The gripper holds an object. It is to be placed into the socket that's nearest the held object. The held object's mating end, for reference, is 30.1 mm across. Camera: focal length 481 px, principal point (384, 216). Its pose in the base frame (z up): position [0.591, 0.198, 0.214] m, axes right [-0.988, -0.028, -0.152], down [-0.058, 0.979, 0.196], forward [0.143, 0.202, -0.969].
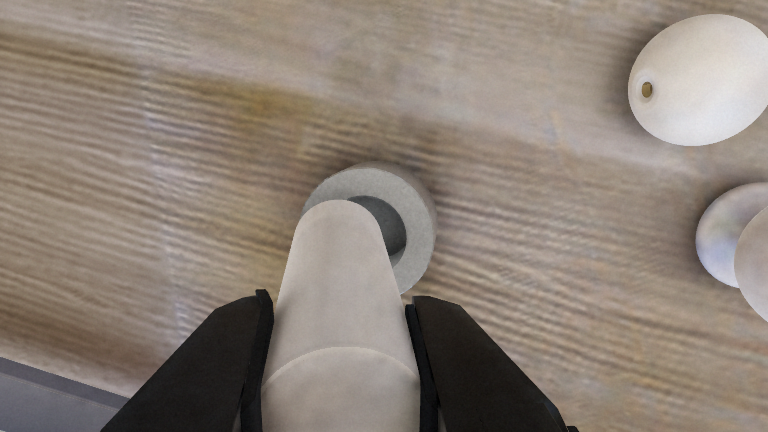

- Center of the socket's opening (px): (364, 236)
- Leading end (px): (338, 242)
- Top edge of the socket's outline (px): (364, 195)
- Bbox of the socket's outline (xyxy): [324, 195, 406, 277]
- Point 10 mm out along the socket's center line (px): (359, 243)
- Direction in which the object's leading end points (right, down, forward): [-0.09, -0.28, 0.96]
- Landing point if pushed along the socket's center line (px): (350, 229)

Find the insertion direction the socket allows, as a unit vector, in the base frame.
[0.00, 0.00, -1.00]

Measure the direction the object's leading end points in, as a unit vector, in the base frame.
[0.25, -0.08, -0.97]

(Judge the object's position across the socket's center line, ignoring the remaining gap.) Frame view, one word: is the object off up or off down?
up

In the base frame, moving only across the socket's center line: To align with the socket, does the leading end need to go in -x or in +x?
-x

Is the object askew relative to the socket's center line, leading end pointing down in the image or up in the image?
Up

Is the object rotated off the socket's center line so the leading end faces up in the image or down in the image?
Up

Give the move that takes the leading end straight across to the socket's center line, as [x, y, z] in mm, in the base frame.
[-5.6, 2.4, 0.0]

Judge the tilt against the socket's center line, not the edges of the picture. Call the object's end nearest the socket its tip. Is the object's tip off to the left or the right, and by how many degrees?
The left, 14°
